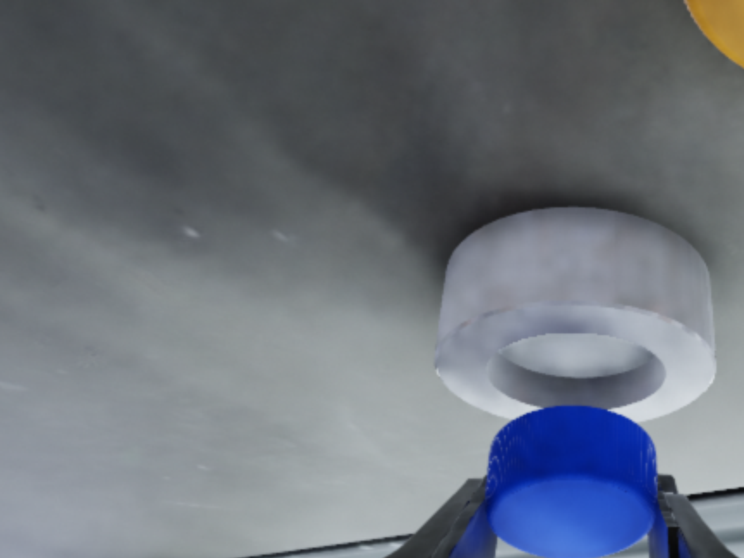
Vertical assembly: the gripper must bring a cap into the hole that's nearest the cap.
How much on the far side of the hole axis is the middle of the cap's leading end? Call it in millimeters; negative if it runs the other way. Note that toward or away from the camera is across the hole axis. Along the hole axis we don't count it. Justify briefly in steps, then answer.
Leading end at (573, 458), hole at (576, 376)
Gap along the axis ≈ 15.8 mm
Pushed straight in, it lands at (575, 381)
Its miss has a component of 5.6 px to the far side
Scale that way ≈ 2.2 px/mm
Offset = 5.6 / 2.2 = 2.5 mm
Answer: 2.5
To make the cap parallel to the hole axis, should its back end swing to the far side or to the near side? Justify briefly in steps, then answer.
If it were straight, the cap would be seen about 70° from end-on
It's seen about 55° from end-on
Its back end leans 70 - 55 = 15° to the near side, so its leading end points to the far side
Answer: far side
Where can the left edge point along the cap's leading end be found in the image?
(489, 456)
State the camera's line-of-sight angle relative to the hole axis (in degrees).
64
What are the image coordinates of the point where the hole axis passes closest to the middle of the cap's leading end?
(574, 453)
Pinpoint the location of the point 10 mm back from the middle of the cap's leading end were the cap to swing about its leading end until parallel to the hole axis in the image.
(571, 511)
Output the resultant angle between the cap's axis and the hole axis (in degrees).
16
